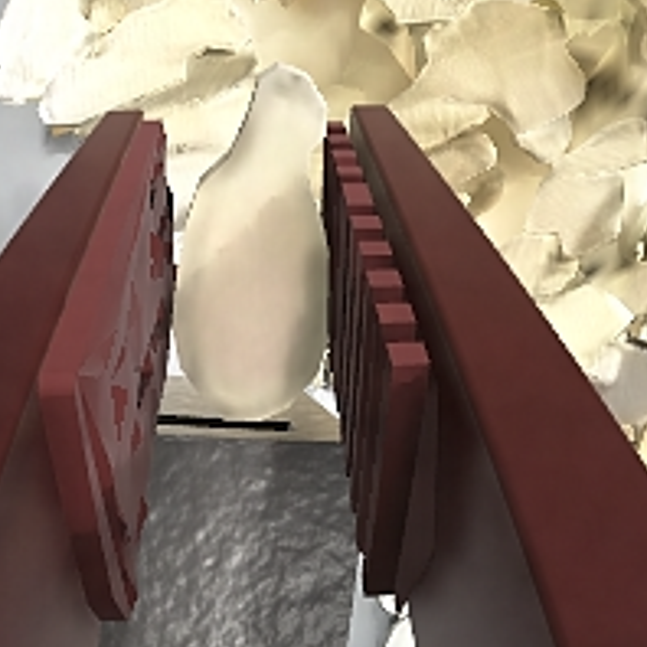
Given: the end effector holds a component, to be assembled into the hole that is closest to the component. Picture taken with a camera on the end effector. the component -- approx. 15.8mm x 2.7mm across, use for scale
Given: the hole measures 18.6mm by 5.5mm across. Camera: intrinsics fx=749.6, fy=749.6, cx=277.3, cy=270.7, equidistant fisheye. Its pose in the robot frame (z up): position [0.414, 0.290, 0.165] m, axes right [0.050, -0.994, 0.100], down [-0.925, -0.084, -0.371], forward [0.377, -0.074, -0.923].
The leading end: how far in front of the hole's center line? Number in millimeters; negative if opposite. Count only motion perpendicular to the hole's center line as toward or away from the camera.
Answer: 5.8
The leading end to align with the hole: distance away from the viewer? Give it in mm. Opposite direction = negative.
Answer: 5.8
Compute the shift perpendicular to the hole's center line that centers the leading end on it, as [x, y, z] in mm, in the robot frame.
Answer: [2.2, 3.4, -5.4]
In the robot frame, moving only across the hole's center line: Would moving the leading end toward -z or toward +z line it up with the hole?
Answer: -z
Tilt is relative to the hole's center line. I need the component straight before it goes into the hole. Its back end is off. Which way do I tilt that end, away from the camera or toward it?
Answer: Away from the camera.
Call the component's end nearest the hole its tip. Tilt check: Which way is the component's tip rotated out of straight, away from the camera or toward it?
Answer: The tip is rotated 14° away from the camera.
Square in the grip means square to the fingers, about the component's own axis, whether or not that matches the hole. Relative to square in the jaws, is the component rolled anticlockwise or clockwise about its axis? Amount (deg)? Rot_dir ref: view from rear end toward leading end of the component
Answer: Anticlockwise, 7°
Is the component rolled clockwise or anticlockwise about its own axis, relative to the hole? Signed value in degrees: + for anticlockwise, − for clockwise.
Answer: 0
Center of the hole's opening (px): [211, 422]
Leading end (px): [245, 415]
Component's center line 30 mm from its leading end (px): [279, 117]
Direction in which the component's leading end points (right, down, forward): [-0.11, 0.96, 0.25]
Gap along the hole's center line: 2.2 mm
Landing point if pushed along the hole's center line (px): [243, 436]
